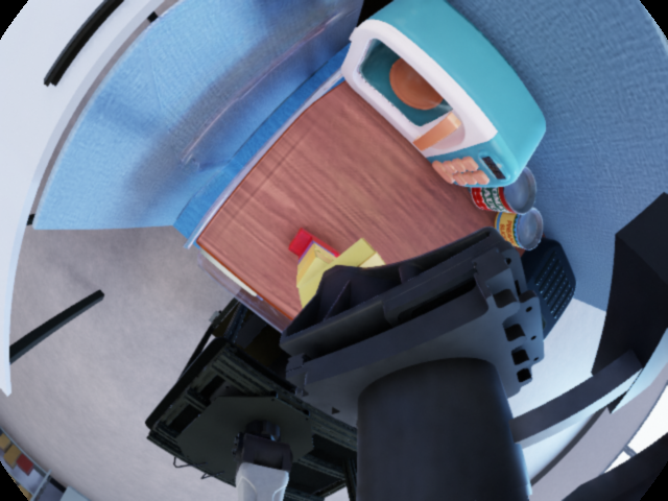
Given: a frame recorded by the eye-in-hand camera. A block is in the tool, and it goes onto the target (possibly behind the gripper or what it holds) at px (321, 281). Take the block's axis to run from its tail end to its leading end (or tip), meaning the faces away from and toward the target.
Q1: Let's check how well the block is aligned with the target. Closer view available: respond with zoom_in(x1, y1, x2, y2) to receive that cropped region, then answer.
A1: zoom_in(280, 200, 420, 340)
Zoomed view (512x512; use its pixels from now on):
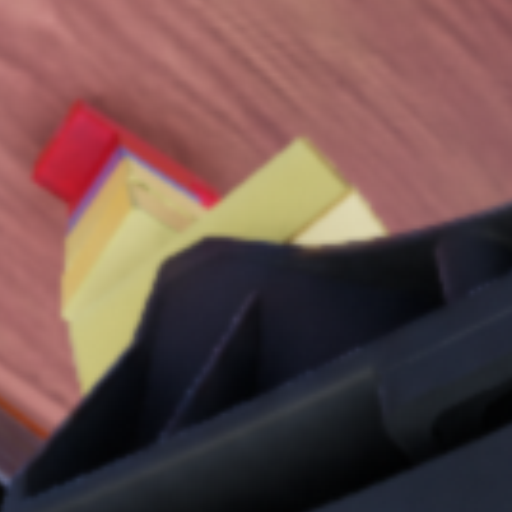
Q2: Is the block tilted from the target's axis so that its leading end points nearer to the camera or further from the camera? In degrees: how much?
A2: 11° nearer
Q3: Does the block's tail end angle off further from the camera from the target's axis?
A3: Yes
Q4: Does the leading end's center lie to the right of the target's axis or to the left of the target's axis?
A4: Right
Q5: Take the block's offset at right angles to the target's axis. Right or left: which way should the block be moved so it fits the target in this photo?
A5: left
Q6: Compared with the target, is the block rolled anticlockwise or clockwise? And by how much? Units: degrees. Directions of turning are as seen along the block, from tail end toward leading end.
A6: 17° clockwise
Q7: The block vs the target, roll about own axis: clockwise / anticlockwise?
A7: Clockwise
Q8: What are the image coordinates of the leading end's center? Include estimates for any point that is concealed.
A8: (224, 277)
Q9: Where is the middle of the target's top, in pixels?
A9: (152, 297)
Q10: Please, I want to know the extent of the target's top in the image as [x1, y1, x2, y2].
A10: [57, 203, 247, 384]
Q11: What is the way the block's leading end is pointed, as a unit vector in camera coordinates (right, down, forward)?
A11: [-0.22, -0.37, 0.90]
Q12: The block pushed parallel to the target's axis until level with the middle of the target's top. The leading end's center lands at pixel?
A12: (217, 262)
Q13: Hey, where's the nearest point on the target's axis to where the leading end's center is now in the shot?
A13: (156, 313)
